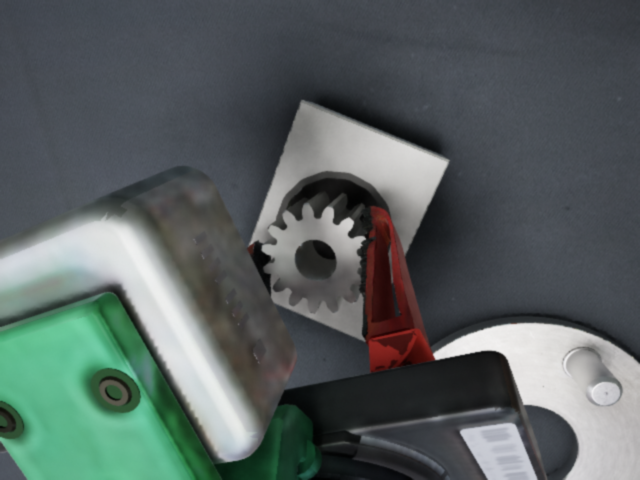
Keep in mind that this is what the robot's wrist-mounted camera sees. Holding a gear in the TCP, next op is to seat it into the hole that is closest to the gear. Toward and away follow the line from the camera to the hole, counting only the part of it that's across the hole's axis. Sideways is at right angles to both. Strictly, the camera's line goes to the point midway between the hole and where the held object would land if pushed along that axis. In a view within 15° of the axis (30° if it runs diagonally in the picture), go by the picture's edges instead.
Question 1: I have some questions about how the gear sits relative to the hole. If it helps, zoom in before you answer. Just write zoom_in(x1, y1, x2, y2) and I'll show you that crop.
zoom_in(230, 130, 460, 360)
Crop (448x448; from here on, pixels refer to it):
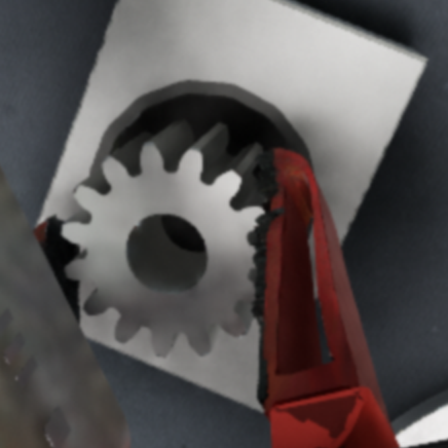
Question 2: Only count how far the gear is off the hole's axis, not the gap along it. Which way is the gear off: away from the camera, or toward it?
away
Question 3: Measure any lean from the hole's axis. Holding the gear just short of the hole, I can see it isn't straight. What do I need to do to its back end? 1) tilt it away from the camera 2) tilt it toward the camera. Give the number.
2
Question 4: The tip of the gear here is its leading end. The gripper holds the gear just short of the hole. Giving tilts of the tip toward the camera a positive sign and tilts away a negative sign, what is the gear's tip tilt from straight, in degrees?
+3.9°
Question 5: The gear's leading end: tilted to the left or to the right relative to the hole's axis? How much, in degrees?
Right, 4.8°
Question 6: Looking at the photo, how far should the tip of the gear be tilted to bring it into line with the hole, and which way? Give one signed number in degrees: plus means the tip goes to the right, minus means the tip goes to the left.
-4.8°
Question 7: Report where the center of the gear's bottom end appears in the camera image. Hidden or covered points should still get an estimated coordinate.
(196, 217)
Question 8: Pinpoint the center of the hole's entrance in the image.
(201, 195)
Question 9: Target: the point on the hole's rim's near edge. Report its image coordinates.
(245, 103)
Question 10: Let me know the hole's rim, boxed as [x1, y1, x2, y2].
[102, 93, 304, 291]
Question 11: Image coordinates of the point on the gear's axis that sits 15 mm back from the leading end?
(179, 238)
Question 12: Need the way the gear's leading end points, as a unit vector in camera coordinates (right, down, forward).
[0.24, -0.27, 0.93]
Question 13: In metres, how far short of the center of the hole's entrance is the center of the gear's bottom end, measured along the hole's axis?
Unclear from nearly end-on: probably 0.000 to 0.018 m. A side view would settle it.
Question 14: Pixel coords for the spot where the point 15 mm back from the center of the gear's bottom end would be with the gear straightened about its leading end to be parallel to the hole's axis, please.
(187, 236)
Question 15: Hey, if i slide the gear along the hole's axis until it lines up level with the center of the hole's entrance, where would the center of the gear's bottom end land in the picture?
(198, 212)
